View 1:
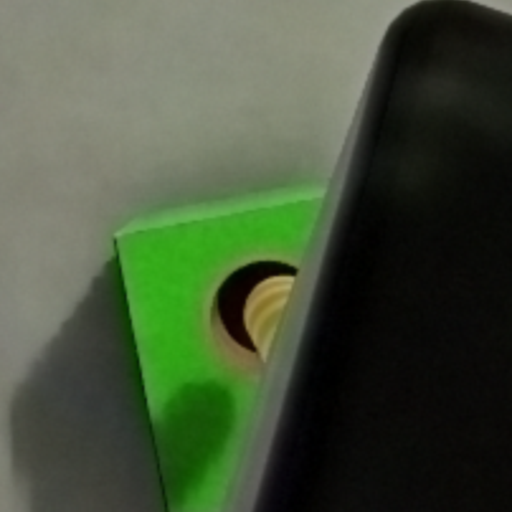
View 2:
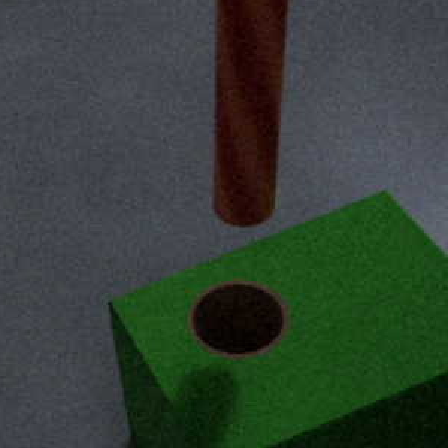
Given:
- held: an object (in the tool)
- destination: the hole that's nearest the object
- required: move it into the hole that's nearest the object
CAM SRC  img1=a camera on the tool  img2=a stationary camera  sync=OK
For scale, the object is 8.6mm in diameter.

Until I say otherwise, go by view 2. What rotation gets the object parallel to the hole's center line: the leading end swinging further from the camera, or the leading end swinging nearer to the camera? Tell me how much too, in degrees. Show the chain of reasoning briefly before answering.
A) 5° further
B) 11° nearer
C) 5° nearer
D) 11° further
If it were straight, the object would be seen about 43° from end-on
It's seen about 48° from end-on
Its back end leans 48 - 43 = 5° further from the camera, so its leading end points nearer to the camera
=> A
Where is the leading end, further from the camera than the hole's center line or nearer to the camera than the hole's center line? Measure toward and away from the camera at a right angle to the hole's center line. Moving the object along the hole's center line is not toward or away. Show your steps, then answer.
Leading end at [243, 208], hole at [237, 318]
Gap along the axis ≈ 21.5 mm
Pushed straight in, it lands at [245, 301]
Its miss has a component of 16.6 px further from the camera
Scale that way ≈ 5.03 px/mm
Offset = 16.6 / 5.03 = 3.3 mm
=> further
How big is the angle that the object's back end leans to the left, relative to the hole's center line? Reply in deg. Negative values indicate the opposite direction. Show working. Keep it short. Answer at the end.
Leading end at [243, 208]
20 mm back along its center line: [247, 95]
If it were straight, that would be at [241, 102]
The difference has a component of 7.1 px to the right
At about 7.92 px/mm, that's 7.1 / 7.92 = 0.9 mm
Its back end leans asin(0.9 / 20) = 3° that way, so its leading end points to the left
=> -3
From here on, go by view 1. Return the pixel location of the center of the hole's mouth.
[268, 318]
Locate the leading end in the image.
[283, 314]
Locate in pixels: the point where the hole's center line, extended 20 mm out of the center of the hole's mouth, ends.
[263, 338]
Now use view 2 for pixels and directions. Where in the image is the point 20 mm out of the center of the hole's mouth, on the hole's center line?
[234, 232]
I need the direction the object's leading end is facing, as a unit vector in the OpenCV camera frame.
[0.14, 0.70, 0.70]
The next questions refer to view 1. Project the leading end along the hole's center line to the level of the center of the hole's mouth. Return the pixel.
[286, 294]
